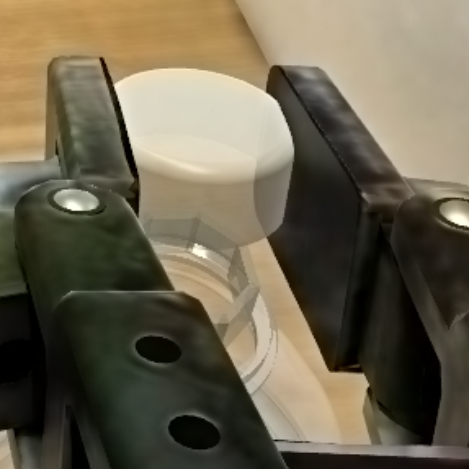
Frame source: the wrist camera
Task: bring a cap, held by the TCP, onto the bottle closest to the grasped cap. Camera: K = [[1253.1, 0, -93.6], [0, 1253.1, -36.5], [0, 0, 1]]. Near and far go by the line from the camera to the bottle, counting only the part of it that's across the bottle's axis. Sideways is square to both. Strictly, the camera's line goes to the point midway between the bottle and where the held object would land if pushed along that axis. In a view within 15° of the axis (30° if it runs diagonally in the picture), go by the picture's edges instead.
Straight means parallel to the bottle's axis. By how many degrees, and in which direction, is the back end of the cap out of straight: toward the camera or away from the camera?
12.5°, away from the camera

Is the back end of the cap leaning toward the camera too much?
No

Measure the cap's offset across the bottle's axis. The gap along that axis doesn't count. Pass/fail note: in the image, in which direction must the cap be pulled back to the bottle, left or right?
Right

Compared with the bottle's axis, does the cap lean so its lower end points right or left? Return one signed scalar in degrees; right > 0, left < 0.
5.0

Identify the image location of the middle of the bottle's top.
(185, 264)

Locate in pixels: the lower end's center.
(186, 188)

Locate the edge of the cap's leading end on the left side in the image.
(90, 168)

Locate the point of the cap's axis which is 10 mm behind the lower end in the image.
(195, 122)

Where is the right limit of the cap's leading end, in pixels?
(287, 209)

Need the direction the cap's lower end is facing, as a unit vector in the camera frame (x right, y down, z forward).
[-0.01, 0.90, 0.43]

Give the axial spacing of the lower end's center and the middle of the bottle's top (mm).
14.6

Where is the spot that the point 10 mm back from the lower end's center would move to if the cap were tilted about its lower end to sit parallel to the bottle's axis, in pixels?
(199, 134)

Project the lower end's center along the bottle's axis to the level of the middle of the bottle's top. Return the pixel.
(169, 259)
